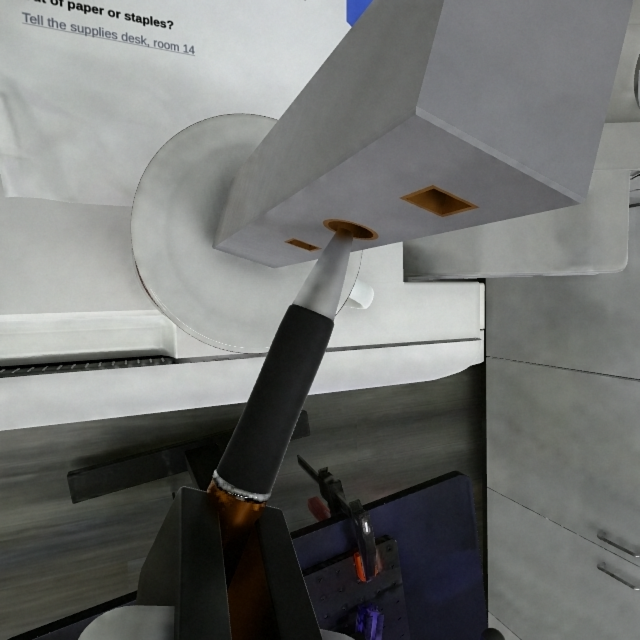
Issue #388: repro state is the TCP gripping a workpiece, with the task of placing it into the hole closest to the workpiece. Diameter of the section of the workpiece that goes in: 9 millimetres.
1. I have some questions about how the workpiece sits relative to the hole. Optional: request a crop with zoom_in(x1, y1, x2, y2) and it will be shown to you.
zoom_in(250, 220, 470, 440)
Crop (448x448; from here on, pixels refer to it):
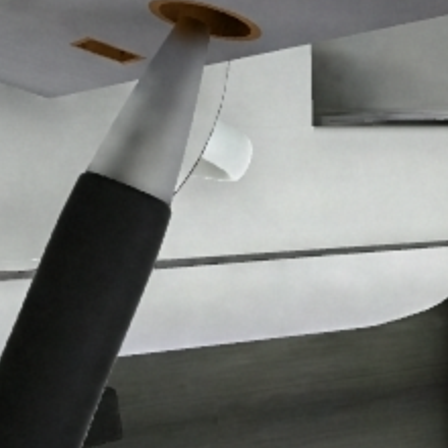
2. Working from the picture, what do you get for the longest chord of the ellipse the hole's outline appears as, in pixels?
96 px
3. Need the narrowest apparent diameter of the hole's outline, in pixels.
26 px
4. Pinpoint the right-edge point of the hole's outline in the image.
(251, 32)
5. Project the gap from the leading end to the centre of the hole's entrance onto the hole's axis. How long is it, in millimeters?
0 mm
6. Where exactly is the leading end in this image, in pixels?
(195, 23)
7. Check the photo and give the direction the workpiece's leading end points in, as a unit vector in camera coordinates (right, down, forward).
[0.38, -0.92, 0.06]
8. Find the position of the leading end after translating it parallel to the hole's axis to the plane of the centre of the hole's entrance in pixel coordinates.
(196, 19)
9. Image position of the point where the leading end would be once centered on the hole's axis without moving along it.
(203, 24)
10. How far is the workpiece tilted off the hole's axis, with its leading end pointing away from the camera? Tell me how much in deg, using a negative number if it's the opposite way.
0
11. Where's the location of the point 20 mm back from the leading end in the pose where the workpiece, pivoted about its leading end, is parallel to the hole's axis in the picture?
(144, 213)
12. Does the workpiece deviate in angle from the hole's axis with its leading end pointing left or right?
right
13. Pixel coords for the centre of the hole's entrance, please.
(204, 20)
